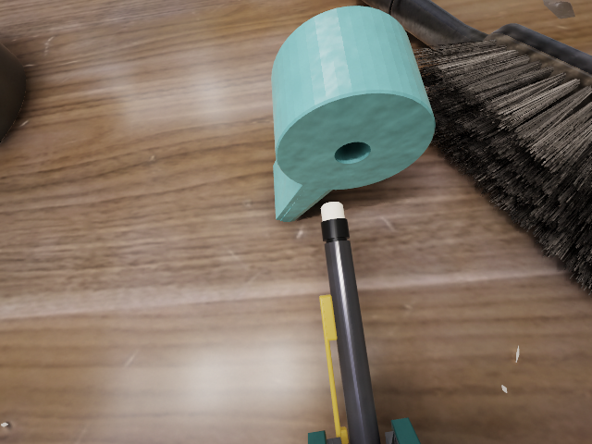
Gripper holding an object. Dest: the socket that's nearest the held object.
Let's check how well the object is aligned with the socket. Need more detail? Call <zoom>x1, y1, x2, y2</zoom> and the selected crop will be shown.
<zoom>220, 90, 410, 280</zoom>
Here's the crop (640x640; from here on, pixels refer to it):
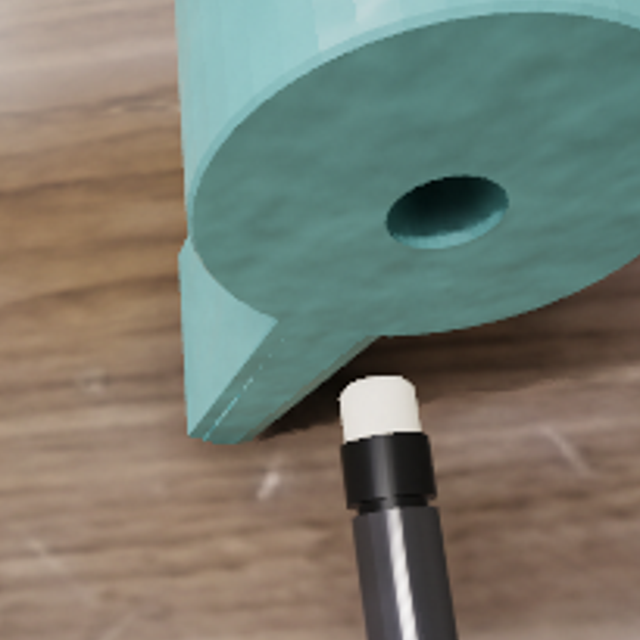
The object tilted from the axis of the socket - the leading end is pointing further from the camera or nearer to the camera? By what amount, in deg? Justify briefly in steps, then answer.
If it were straight, the object would be seen about 66° from end-on
It's seen about 75° from end-on
Its tail end leans 75 - 66 = 9° further from the camera, so its leading end points nearer to the camera
Answer: Nearer, 9 degrees
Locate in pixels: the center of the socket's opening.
(446,214)
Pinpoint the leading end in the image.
(375,384)
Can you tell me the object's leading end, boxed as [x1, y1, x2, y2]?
[338, 373, 412, 395]
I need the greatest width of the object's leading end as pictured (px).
75 px
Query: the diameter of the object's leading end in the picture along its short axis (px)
19 px
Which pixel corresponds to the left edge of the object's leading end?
(338,390)
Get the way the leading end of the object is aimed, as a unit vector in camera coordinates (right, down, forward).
[-0.11, -0.97, 0.21]
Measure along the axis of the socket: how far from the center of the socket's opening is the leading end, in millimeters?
15.8 mm
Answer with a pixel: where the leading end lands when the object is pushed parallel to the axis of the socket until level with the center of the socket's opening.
(354,225)
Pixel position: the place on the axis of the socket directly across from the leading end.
(474,373)
